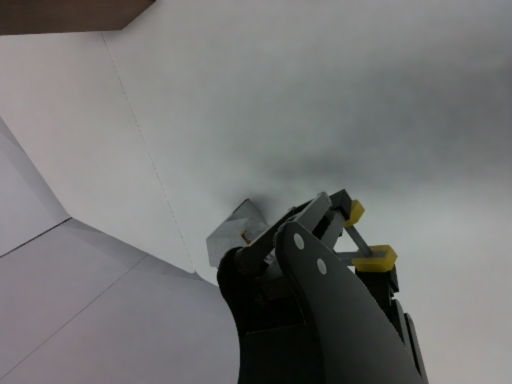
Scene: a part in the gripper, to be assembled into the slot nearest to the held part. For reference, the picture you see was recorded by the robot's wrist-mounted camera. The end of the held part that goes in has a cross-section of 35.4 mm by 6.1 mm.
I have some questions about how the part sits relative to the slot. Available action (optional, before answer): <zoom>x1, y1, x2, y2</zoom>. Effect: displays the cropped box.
<zoom>200, 150, 390, 340</zoom>
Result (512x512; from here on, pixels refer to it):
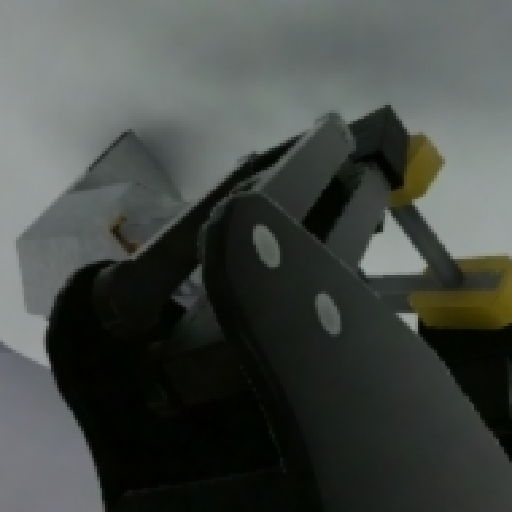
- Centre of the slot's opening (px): (147, 264)
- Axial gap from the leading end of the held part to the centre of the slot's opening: 2.8 mm
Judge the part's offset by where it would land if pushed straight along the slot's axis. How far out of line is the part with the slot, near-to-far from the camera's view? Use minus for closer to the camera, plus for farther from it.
-2.1 mm
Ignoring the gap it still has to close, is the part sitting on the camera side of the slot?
Yes
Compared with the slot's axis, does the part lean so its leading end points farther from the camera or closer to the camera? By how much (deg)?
Farther, 2°
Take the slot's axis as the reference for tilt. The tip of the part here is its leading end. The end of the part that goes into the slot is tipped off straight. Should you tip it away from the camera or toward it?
toward
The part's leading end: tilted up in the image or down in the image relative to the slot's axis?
Down
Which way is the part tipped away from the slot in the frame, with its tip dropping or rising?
dropping
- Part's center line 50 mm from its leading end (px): (234, 255)
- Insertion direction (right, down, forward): [-0.52, 0.18, 0.84]
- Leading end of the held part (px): (147, 264)
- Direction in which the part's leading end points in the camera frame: [-0.48, 0.25, 0.84]
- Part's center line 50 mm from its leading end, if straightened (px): (241, 267)
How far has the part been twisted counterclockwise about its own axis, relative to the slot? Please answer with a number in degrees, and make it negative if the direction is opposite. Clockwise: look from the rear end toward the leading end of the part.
0
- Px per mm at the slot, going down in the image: 3.0
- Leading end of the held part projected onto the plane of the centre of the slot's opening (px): (142, 264)
